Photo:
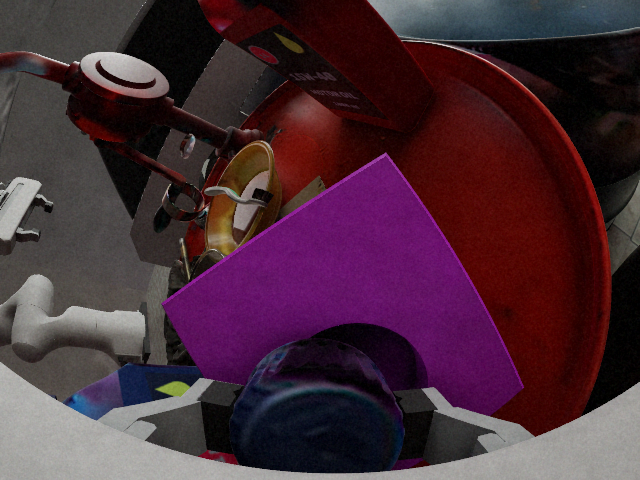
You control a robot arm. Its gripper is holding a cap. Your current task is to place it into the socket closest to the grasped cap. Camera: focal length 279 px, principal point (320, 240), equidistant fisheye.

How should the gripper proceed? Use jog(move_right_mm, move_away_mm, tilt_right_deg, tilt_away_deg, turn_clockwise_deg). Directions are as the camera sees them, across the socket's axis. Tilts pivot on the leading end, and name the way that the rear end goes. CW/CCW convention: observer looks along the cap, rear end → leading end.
jog(12.8, -3.6, -5, 4, 0)
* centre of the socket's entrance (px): (355, 394)
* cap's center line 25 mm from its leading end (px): (316, 444)
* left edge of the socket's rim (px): (280, 390)
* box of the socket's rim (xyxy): [281, 323, 428, 450]
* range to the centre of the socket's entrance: 10.0 cm
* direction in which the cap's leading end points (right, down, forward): [-0.01, 0.16, 0.99]
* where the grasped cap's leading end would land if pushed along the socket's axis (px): (317, 401)
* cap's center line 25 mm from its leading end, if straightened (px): (308, 449)
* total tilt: 6°
